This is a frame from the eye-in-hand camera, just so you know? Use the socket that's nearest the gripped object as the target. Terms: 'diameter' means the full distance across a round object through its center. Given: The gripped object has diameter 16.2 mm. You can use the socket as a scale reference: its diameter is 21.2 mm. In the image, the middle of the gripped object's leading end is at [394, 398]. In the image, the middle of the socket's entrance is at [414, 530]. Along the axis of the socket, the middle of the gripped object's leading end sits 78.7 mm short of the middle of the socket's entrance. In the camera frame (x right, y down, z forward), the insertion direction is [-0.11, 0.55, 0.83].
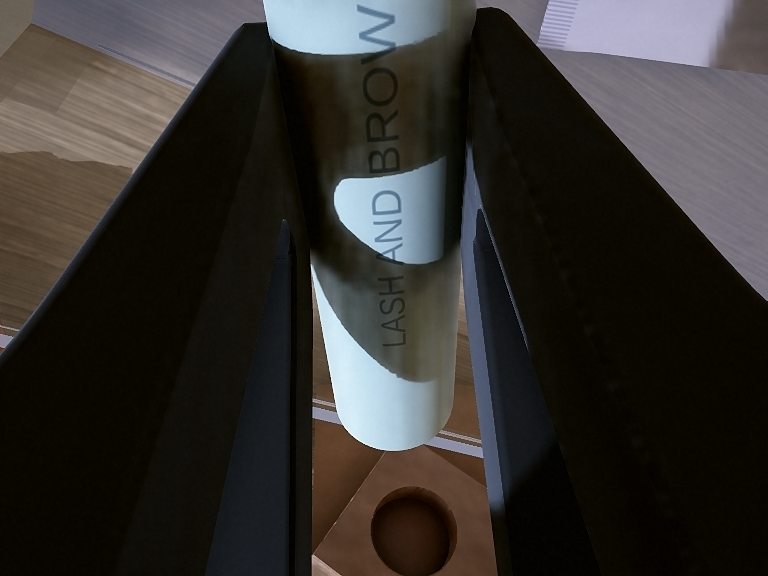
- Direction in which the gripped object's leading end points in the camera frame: [0.04, 0.65, 0.76]
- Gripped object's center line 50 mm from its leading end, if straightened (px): [475, 127]
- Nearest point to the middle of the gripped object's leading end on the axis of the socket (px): [495, 398]
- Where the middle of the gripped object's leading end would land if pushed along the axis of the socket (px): [354, 531]

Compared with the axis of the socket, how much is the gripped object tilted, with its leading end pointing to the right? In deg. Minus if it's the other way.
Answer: 9

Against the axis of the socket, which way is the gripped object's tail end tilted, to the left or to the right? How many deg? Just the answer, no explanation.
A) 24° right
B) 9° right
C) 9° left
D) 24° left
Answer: C

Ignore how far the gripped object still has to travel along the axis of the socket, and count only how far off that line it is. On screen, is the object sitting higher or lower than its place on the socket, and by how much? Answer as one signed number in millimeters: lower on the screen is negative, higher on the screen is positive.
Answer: -0.7 mm

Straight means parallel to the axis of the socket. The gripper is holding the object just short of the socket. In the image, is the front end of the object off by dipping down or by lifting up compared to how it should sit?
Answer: down

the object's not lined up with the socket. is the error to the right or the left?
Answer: to the left

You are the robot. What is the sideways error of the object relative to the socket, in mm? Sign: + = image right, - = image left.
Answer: -14.4 mm

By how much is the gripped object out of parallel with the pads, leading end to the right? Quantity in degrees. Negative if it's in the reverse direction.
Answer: 0
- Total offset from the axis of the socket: 0.0145 m
